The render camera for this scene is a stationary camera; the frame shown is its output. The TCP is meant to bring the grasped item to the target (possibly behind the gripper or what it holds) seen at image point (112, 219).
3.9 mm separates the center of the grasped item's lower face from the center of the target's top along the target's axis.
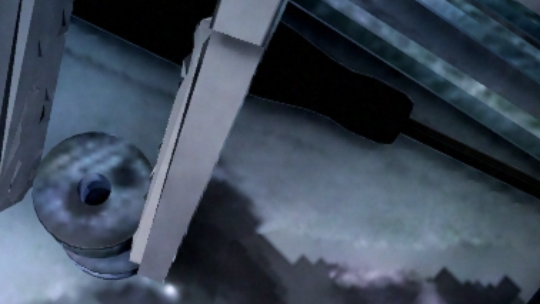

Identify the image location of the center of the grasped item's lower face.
(100, 202)
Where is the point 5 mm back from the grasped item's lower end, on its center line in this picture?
(96, 195)
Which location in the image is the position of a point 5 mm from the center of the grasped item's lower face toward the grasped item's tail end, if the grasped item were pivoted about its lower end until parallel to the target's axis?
(98, 195)
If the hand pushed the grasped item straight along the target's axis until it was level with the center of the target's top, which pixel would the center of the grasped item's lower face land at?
(101, 207)
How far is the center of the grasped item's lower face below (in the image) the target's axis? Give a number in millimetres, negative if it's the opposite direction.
-2.4
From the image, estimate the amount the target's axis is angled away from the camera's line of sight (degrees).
12.9°
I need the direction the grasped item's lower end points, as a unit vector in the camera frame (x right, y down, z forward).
[-0.04, 0.22, 0.98]
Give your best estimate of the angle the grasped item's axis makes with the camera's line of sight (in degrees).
16.6°
